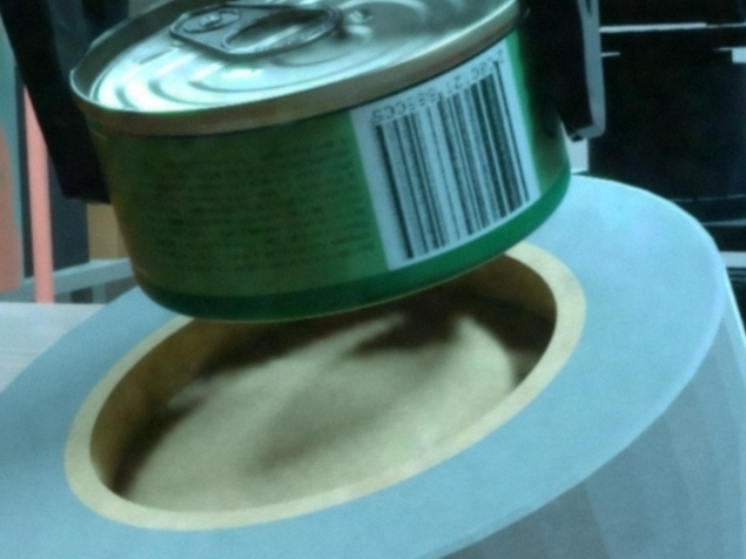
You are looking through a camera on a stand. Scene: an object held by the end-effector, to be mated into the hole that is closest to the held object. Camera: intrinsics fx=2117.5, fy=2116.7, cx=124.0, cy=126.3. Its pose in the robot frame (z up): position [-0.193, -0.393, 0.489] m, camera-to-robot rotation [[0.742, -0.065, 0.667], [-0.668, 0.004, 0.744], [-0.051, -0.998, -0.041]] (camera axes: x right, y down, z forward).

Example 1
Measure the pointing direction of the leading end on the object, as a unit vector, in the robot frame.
[0.34, 0.05, -0.94]

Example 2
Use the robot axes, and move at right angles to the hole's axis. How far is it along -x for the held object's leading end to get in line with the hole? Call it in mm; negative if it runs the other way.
18

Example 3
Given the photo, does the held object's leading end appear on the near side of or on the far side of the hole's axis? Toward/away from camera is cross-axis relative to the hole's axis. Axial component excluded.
far side

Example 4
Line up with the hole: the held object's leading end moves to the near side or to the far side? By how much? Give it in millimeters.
near side, 15 mm

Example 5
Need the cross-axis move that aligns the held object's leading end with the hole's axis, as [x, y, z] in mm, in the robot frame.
[-18.2, -2.6, -8.2]

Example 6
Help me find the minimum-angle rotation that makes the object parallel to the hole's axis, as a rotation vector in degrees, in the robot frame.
[-3, -4, -1]

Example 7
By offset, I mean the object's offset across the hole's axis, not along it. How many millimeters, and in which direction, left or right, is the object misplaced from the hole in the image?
13 mm, right

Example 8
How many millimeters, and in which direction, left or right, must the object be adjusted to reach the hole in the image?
13 mm, left

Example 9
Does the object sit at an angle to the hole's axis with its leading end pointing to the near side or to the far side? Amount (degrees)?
near side, 1°

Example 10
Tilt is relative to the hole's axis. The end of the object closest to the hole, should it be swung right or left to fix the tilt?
It should be swung right.

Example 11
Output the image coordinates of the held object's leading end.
[349, 222]

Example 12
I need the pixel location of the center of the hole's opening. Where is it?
[316, 366]

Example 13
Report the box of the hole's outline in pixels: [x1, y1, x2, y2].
[90, 242, 555, 512]

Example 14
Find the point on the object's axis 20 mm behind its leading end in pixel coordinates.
[320, 110]

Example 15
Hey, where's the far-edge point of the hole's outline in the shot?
[285, 272]

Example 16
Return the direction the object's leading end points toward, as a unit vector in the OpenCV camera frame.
[0.27, 0.91, 0.31]

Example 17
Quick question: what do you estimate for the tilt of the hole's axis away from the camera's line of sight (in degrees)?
64°

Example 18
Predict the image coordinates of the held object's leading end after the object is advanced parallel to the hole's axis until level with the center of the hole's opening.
[378, 300]
